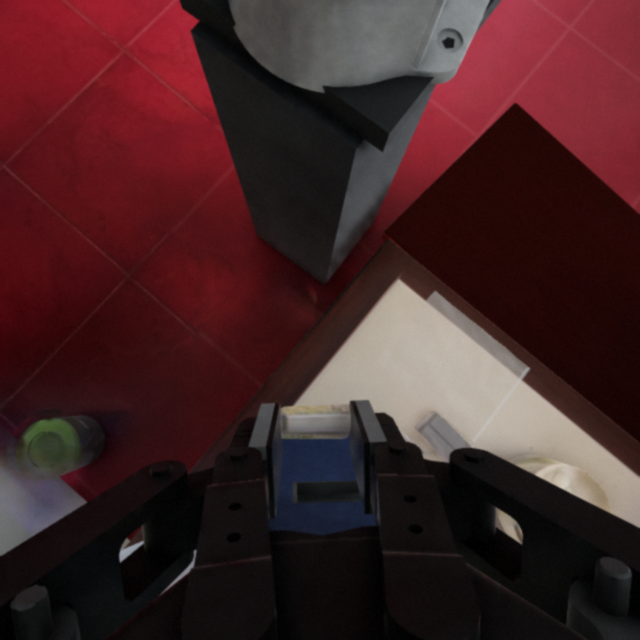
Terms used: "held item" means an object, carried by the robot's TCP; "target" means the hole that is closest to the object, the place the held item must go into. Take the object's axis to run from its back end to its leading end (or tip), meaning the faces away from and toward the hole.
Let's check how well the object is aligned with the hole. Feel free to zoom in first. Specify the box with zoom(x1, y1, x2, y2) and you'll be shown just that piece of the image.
zoom(210, 340, 450, 580)
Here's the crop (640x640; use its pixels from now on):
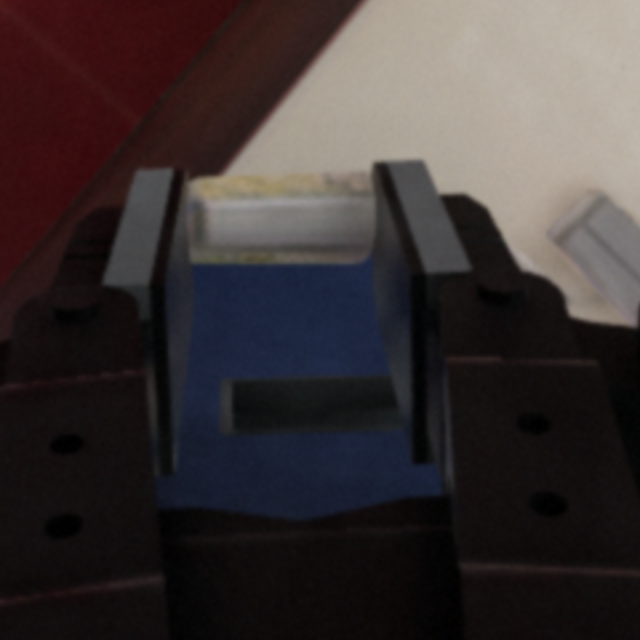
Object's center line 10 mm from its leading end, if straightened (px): [278, 193]
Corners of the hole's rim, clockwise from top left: [230, 381], [423, 376], [433, 426], [230, 432]
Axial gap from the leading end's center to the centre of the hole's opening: 34 mm
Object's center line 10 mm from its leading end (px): [278, 194]
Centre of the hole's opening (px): [329, 403]
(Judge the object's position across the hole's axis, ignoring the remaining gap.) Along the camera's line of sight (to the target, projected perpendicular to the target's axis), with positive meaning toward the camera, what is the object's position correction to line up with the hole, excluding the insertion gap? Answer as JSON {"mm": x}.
{"mm": -9}
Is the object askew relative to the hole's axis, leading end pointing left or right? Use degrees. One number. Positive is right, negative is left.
0
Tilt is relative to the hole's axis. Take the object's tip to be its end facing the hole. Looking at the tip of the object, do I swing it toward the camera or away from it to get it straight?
Toward
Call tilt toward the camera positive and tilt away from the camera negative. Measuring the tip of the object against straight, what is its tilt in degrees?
-2°
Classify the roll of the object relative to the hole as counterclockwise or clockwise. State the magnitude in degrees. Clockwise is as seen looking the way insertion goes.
2° counterclockwise
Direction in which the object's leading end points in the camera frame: [0.00, 0.91, 0.41]
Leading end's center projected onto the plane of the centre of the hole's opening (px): [278, 444]
